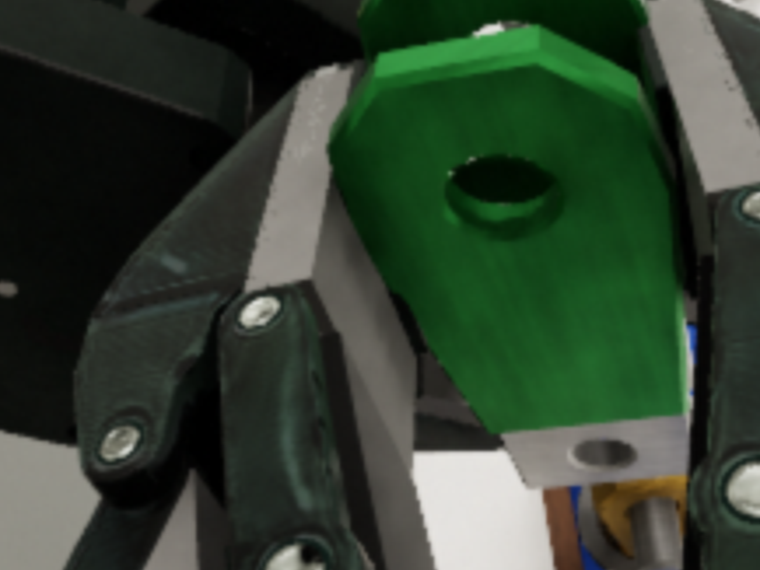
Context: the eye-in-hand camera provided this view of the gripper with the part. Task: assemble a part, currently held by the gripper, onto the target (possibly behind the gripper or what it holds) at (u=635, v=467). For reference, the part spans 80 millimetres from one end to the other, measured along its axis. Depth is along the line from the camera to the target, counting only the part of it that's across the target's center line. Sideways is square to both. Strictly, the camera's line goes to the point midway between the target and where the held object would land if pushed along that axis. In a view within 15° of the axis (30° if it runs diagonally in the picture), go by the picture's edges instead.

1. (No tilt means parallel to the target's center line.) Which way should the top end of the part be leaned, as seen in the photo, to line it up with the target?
Left

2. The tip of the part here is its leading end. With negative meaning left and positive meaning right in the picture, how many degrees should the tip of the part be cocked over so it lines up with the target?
5°
